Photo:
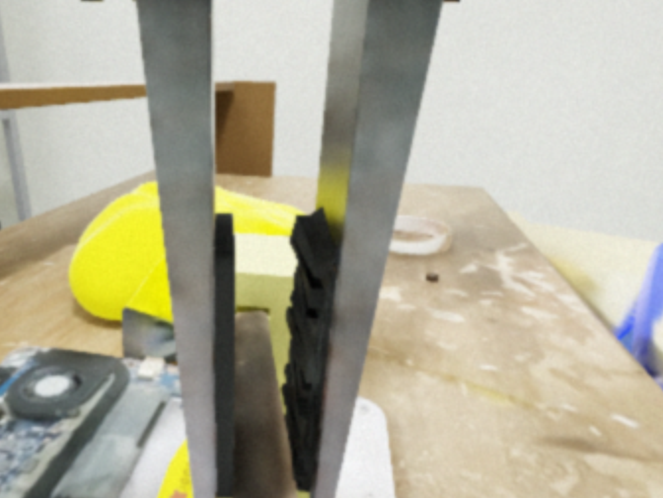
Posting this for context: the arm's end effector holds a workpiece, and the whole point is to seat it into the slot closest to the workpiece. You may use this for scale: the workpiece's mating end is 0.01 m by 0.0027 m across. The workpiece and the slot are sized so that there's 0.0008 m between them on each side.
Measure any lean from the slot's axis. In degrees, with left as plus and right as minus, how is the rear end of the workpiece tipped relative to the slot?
-12.4°
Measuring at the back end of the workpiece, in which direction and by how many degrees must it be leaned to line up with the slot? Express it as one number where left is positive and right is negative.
+12.4°
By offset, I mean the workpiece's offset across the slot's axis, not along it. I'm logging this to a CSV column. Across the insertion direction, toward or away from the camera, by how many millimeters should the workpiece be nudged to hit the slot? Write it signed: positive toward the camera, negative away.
-1.7
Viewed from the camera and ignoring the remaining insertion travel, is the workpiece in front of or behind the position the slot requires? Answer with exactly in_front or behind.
in_front
